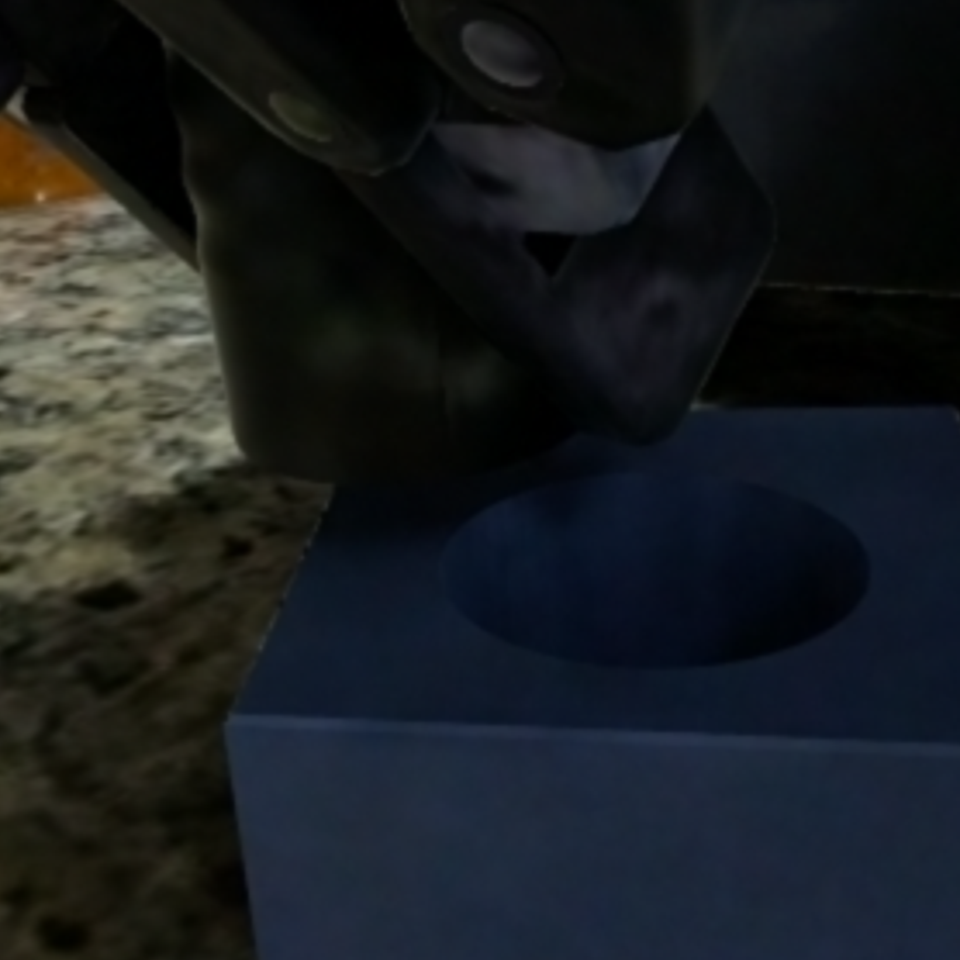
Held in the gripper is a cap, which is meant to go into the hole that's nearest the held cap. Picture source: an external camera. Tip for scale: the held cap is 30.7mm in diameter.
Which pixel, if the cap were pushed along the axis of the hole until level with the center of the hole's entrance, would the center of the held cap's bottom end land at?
(426, 508)
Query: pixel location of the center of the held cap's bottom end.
(416, 398)
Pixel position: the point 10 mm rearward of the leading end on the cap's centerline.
(401, 283)
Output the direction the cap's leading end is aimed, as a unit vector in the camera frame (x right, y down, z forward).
[0.17, 0.89, 0.43]
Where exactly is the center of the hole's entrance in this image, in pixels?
(646, 559)
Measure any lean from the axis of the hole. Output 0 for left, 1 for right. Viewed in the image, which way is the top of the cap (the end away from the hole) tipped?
0
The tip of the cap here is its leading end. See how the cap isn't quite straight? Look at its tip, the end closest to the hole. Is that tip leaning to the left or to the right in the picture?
Right
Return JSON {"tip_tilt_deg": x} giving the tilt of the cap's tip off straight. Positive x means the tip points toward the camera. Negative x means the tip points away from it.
{"tip_tilt_deg": -3}
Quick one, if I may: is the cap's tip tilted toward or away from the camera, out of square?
Away
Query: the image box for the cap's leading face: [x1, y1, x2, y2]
[231, 325, 609, 487]
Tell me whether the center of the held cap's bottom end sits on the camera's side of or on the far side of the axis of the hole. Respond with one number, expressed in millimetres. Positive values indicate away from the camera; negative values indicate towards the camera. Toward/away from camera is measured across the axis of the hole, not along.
10.6
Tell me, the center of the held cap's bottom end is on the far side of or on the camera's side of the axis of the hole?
far side
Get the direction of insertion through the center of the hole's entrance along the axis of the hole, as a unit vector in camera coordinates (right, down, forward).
[0.13, 0.91, 0.40]
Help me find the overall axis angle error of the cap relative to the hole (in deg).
4°
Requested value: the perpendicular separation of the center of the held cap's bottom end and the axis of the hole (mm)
20.1 mm
